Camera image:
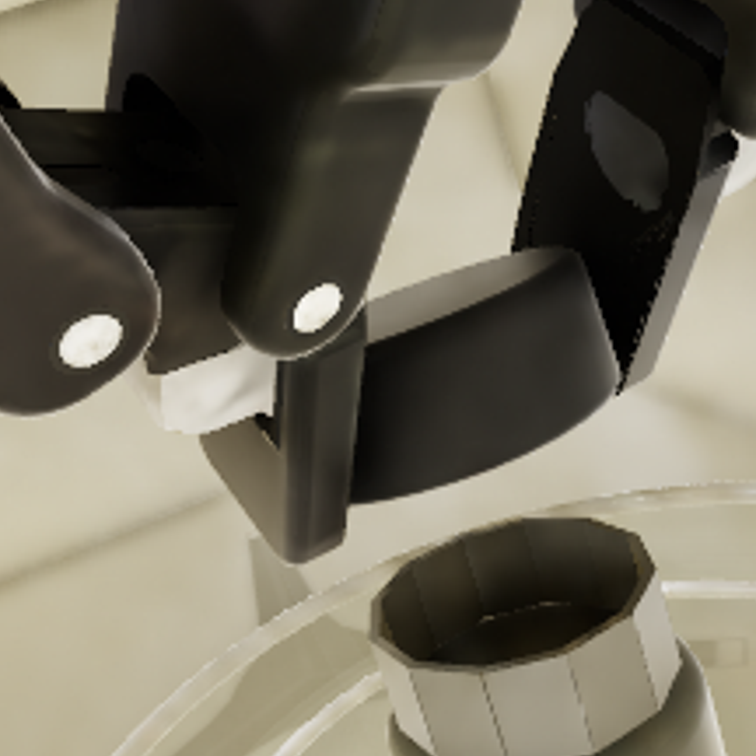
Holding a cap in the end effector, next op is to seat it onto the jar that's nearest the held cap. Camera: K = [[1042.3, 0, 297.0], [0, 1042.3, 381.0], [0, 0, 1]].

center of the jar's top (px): (505,586)
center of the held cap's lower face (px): (450,435)
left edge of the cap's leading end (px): (288,491)
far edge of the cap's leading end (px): (441,398)
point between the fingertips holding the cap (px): (421,413)
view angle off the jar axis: 61.3°
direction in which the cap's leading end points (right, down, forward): [0.36, 0.92, 0.15]
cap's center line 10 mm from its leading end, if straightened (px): (428,360)
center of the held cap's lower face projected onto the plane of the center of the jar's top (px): (496,584)
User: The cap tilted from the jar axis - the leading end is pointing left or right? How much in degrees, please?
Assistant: 3.1° right
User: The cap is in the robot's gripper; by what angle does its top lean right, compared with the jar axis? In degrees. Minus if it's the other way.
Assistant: -3.1
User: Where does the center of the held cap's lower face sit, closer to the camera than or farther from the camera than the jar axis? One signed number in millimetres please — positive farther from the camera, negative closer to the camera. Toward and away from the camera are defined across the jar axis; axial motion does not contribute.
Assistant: 1
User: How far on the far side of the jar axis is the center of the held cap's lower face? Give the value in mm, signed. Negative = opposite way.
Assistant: 1
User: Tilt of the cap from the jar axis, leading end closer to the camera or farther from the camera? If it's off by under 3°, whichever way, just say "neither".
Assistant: closer
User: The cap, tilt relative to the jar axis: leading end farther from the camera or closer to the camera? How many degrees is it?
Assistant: 5.6° closer
